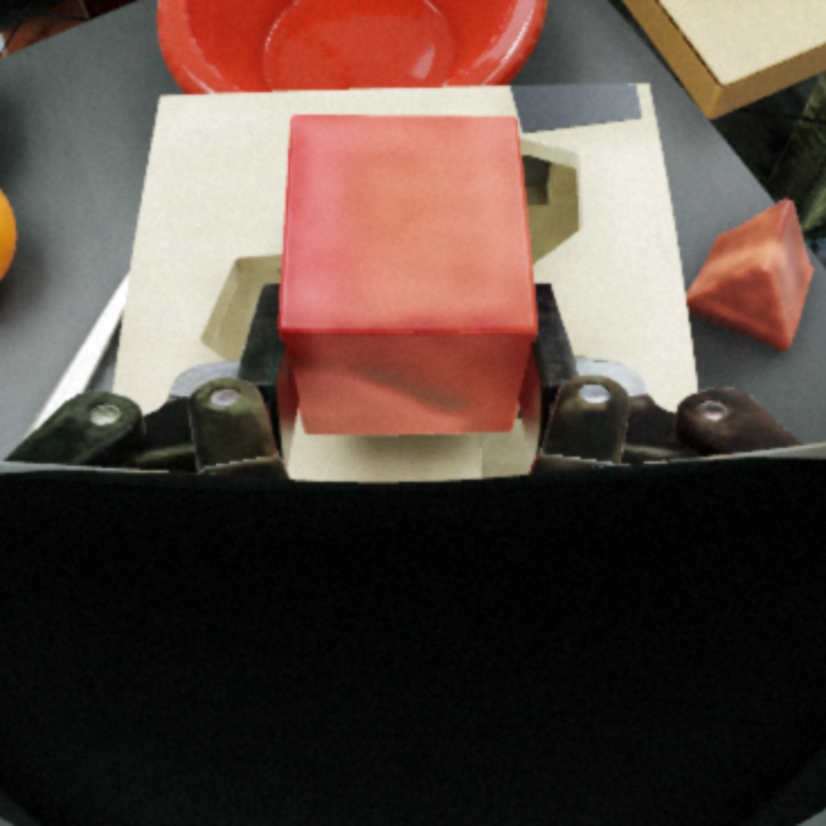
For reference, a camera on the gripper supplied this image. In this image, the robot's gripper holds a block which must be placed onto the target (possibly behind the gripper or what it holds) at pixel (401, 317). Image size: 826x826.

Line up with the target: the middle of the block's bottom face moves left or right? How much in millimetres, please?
left, 0.7 mm
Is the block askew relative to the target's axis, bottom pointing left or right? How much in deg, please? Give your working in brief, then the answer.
Bottom at [407, 337]
30 mm back along its center line: [401, 277]
If it were straight, that would be at [401, 280]
The difference has a component of 0.6 px right
At about 5.06 px/mm, that's 0.6 / 5.06 = 0.1 mm
Its top leans asin(0.1 / 30) = 0° that way
Answer: 0°
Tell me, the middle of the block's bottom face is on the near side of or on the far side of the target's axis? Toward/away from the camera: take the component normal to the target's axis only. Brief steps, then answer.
Bottom at [407, 337], target at [401, 317]
Gap along the axis ≈ 14.6 mm
Pushed straight on, it lands at [409, 359]
Its miss has a component of 42.5 px to the near side
Scale that way ≈ 3.8 px/mm
Offset = 42.5 / 3.8 = 11.2 mm
Answer: near side
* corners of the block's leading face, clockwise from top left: [310, 248], [500, 241], [513, 432], [303, 438]
